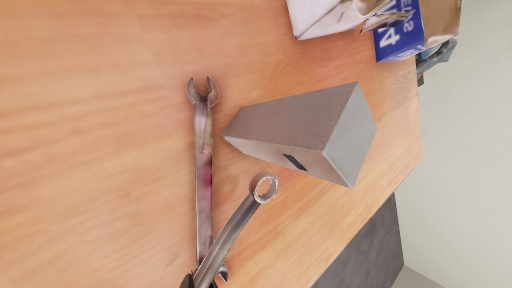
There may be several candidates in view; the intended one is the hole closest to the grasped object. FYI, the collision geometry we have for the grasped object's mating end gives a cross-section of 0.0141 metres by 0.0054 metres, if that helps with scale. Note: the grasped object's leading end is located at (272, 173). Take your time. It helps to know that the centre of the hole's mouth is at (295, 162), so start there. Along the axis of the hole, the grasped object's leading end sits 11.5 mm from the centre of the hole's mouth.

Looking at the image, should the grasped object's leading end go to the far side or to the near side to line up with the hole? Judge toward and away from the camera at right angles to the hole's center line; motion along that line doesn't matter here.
far side
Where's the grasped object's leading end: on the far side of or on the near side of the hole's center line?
near side
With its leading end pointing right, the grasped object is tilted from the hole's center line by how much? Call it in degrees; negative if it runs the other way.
1
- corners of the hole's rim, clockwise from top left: (281, 153), (292, 155), (309, 172), (298, 168)
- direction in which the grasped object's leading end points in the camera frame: [0.52, -0.84, 0.13]
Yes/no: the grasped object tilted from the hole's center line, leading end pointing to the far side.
no
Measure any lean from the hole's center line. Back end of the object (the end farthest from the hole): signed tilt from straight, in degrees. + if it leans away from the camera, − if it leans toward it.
6°
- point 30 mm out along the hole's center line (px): (265, 218)
